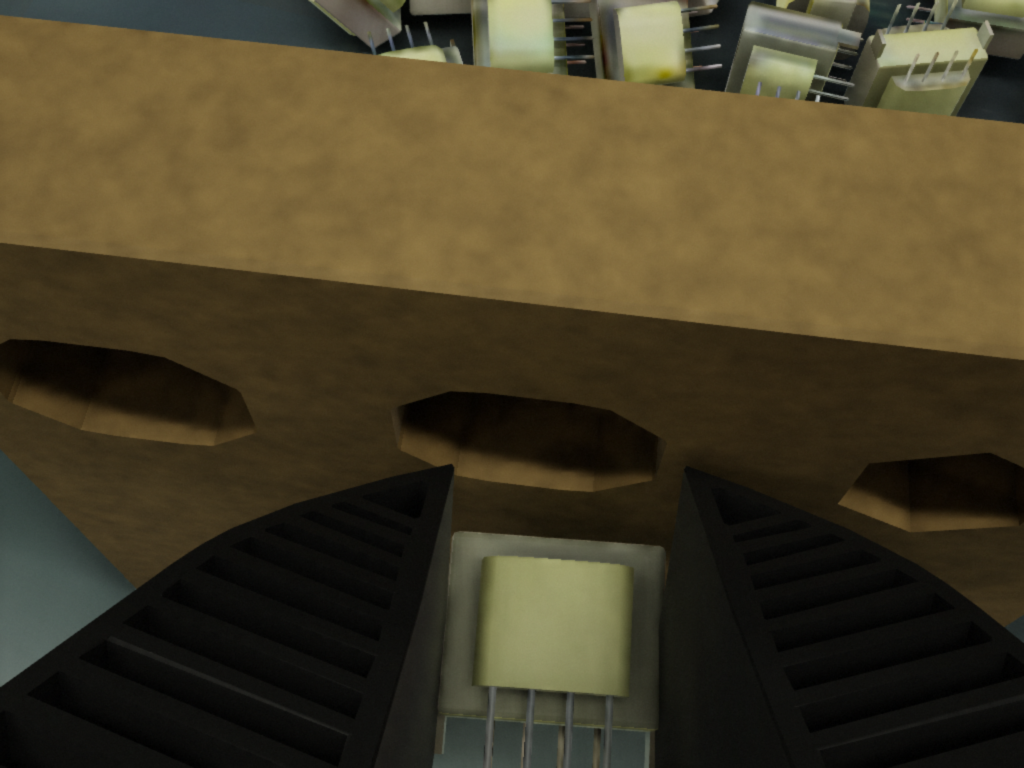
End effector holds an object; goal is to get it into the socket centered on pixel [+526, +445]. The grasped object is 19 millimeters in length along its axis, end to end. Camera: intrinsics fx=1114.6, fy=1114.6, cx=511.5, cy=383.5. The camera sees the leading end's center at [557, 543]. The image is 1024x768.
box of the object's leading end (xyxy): [452, 529, 667, 557]
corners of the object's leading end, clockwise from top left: [452, 529], [667, 544], [656, 557], [455, 542]
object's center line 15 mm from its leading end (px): [546, 729]
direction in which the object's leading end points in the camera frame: [0.07, -0.95, 0.30]
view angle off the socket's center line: 66.1 degrees
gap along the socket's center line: 3 mm
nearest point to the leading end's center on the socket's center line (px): [521, 487]
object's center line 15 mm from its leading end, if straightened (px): [537, 725]
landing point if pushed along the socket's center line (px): [561, 505]
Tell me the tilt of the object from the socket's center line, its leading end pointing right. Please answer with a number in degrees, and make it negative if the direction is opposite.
-3.0
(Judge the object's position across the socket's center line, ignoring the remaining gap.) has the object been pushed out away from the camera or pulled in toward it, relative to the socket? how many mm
pushed out away from the camera, 12 mm
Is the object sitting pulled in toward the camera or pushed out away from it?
Pushed out away from the camera, 12 mm.
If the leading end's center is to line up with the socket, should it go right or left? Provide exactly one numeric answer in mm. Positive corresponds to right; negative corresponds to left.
-3
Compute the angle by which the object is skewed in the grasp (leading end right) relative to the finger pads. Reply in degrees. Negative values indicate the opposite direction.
1.1
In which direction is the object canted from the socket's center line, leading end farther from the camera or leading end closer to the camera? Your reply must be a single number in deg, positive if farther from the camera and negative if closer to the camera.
-9.4
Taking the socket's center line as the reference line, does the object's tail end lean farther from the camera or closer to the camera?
farther
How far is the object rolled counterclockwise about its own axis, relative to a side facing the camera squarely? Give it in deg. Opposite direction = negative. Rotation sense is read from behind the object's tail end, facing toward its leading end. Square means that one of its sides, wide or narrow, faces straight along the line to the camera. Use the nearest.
-2.1
